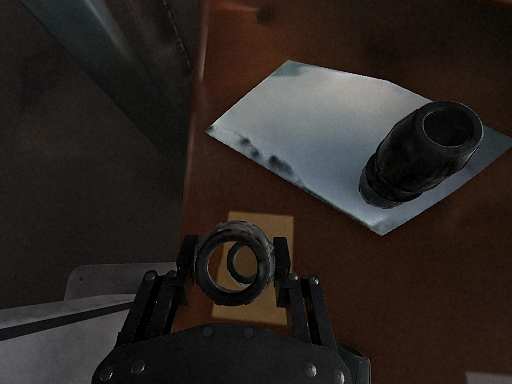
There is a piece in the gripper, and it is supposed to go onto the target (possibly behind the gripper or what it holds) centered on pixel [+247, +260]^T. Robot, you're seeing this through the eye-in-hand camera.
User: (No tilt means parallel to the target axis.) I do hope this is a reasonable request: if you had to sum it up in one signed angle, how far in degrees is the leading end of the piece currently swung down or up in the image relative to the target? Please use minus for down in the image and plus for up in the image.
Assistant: +8°
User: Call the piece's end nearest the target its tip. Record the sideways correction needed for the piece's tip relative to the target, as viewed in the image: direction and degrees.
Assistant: Right, 9°
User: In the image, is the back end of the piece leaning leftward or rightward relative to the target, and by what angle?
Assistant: Rightward, 9°
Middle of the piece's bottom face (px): [237, 257]
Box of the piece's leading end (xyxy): [200, 220, 273, 295]
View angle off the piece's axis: 6°
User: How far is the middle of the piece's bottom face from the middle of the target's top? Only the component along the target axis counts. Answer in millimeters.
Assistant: Hard to tell from nearly end-on: roughly 34 to 55 mm. A look from the side would settle it.
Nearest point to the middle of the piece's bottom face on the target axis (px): [236, 258]
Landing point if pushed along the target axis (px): [247, 259]
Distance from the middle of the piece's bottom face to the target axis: 1 mm
